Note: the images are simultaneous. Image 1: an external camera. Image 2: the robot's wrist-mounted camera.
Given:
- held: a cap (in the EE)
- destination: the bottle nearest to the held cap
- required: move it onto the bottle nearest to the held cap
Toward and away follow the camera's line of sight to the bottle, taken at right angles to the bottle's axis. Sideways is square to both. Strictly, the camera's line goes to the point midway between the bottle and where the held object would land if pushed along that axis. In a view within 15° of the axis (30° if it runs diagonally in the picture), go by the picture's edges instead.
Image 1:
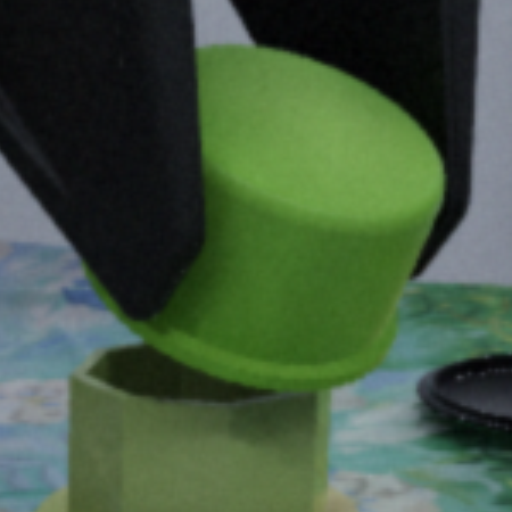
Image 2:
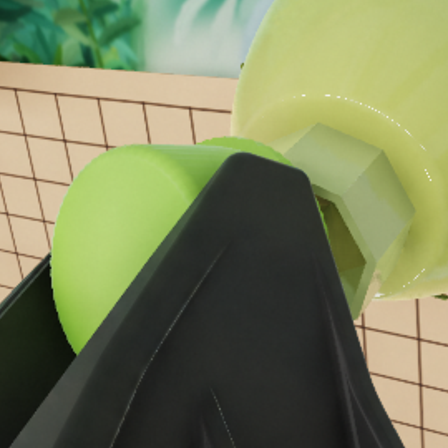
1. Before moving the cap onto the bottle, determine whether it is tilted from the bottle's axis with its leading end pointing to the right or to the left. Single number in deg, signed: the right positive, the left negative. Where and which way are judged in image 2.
26
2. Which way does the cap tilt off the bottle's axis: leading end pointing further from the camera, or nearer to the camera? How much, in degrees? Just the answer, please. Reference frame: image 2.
9 deg further
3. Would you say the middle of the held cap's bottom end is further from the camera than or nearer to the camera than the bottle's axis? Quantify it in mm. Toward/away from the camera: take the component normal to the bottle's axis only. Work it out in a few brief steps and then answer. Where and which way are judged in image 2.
Image 2: leading end at [232, 261], bottle at [286, 252]
Image 1: leading end at [239, 282], bottle at [202, 369]
Let g be the gap along the axis, d the offset away from image 2's camera, and s the offset to the right in image 2
s ≈ -4.5 mm
In image 2 it looks 5.8 mm out along the axis: 0.65 g + 0.76 d + 0.02 s = 5.8
In image 1 it looks 8.7 mm out along the axis: 0.96 g + 0.22 d + 0.15 s = 8.7
Solving: g = 9.9 mm, d = -0.7 mm
Answer: 0.7 mm nearer
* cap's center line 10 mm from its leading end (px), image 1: [271, 202]
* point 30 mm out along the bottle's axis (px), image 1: [210, 77]
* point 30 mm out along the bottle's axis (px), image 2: [175, 375]
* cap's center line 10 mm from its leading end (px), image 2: [178, 266]
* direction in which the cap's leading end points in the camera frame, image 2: [0.70, 0.00, 0.71]
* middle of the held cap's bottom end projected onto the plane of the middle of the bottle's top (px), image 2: [265, 227]
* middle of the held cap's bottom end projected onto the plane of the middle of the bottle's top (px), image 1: [236, 378]
